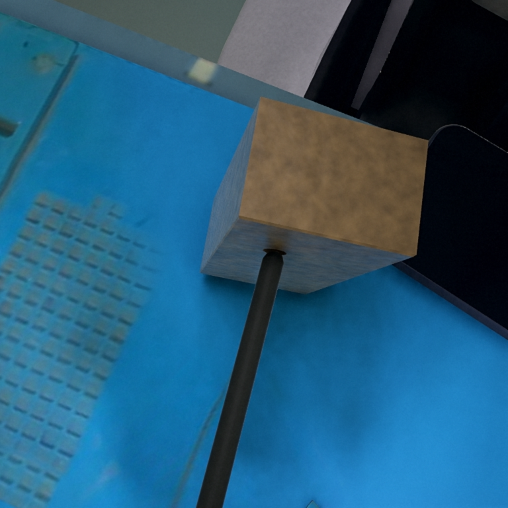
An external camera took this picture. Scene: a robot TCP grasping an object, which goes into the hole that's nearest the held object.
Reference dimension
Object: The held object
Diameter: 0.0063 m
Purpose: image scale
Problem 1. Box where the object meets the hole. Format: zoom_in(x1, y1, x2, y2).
zoom_in(200, 230, 330, 360)
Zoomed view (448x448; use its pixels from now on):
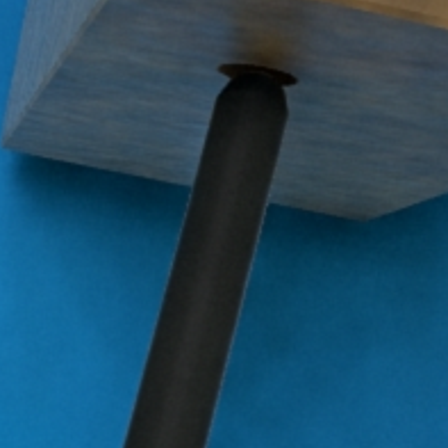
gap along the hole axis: 0.5 mm
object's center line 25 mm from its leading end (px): [188, 356]
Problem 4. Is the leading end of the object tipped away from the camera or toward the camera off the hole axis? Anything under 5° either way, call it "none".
away
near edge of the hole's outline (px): [259, 65]
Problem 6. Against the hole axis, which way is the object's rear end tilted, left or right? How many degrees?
left, 5°
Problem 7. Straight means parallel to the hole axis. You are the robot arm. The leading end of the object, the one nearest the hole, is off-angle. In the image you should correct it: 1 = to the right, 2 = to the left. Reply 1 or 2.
2
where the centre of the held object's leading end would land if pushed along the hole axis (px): [261, 69]
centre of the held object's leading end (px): [260, 75]
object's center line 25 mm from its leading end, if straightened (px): [212, 370]
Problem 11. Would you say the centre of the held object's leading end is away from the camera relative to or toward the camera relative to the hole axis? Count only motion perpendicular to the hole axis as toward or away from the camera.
toward
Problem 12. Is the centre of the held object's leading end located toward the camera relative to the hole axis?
yes
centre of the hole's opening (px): [257, 75]
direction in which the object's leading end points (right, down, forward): [0.25, -0.90, 0.37]
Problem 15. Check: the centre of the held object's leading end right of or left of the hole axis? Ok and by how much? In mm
right, 0.3 mm
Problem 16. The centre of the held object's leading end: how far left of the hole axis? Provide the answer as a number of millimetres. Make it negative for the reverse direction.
-0.3
